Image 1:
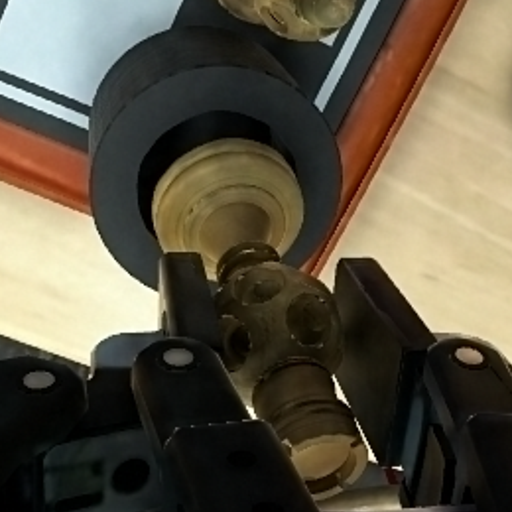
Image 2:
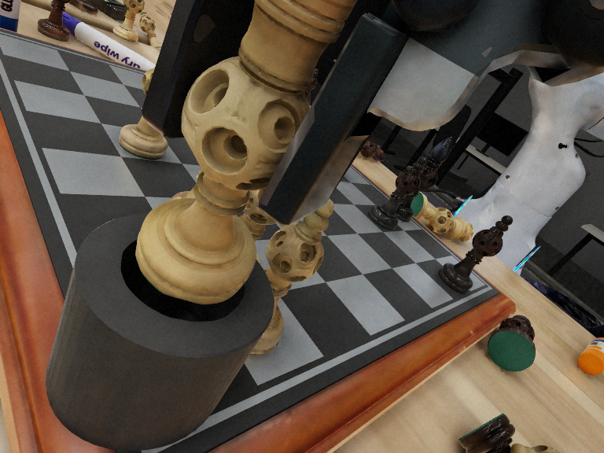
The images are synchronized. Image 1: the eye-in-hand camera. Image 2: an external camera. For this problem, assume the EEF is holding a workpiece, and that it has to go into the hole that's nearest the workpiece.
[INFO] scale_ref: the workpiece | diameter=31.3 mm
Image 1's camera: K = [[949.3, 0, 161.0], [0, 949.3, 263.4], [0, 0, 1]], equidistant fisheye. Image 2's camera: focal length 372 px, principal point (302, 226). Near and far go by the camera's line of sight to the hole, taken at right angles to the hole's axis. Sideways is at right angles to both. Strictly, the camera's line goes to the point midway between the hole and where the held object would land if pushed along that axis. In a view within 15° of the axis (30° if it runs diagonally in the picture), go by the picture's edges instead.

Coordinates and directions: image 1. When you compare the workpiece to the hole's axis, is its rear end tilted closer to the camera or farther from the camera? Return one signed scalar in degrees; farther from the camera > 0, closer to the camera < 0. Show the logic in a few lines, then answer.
If it were straight, the workpiece would be seen about 23° from end-on
It's seen about 35° from end-on
Its rear end leans 35 - 23 = 12° farther from the camera, so its leading end points closer to the camera
=> 12
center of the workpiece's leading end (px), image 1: (224, 199)
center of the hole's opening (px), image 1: (218, 189)
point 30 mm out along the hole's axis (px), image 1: (239, 245)
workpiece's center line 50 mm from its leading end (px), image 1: (282, 359)
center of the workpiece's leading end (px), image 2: (195, 257)
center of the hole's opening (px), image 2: (187, 272)
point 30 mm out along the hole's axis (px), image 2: (226, 187)
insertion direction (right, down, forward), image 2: [-0.46, 0.77, 0.44]
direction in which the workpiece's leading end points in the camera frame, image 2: [-0.43, 0.65, 0.63]
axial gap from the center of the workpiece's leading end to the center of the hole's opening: 6.1 mm
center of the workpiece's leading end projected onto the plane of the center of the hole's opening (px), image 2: (188, 273)
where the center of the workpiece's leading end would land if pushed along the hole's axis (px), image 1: (220, 189)
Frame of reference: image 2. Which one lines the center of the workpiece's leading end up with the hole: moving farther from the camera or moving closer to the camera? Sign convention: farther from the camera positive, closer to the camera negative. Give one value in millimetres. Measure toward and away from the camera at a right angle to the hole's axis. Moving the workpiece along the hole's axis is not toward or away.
0.2
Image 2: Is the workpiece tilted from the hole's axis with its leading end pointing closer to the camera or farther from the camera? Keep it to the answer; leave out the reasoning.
farther
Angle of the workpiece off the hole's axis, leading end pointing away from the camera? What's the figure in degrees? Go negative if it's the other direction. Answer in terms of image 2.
13
